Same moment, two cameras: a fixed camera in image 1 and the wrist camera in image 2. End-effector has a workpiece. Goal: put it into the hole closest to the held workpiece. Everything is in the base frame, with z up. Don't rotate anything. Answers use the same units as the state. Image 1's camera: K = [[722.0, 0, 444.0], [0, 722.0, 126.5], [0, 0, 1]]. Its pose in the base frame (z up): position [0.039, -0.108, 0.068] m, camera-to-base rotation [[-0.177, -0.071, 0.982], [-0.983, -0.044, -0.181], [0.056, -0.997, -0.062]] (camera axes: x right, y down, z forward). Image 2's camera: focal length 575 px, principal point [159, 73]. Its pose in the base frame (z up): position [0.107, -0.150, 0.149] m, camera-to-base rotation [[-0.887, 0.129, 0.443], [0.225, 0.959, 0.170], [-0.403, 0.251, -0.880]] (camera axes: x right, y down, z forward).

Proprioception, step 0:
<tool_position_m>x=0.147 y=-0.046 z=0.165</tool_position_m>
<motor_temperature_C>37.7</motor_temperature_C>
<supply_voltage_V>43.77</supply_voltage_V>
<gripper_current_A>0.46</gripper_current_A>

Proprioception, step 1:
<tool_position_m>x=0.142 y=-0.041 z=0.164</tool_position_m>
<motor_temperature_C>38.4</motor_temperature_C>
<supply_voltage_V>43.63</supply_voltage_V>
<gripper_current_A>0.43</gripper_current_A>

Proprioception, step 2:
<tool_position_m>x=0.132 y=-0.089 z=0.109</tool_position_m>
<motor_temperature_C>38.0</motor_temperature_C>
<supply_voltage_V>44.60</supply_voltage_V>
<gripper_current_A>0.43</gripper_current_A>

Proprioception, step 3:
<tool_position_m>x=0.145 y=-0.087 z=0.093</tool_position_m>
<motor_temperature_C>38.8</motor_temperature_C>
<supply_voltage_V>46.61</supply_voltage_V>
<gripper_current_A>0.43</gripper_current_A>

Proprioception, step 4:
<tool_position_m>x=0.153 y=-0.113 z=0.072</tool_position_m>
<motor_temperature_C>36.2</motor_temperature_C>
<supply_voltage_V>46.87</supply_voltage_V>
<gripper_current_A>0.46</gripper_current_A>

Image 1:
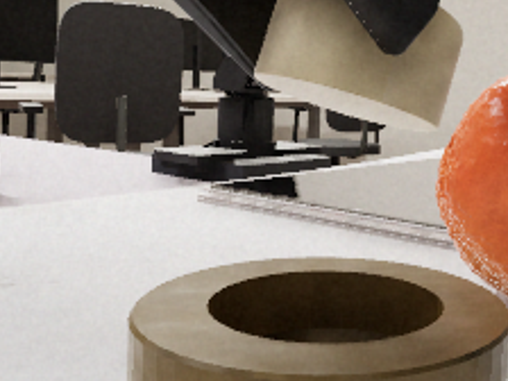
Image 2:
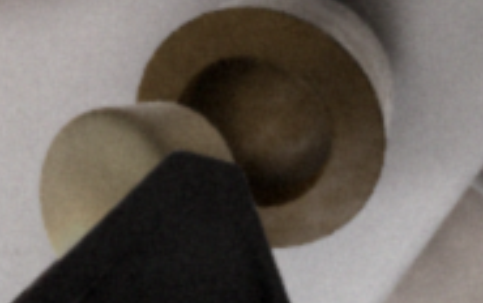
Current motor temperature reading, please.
36.2 C
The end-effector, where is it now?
x=0.153 y=-0.113 z=0.072
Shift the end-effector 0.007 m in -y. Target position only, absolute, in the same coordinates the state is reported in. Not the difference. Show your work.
Now at x=0.153 y=-0.113 z=0.072
Move by x=0.000 y=-0.007 z=0.000
x: 0.153 + 0.000 = 0.153
y: -0.113 - 0.007 = -0.120
z: 0.072 + 0.000 = 0.072
Answer: x=0.153 y=-0.120 z=0.072
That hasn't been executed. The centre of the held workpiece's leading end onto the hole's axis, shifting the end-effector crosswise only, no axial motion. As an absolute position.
x=0.146 y=-0.111 z=0.072
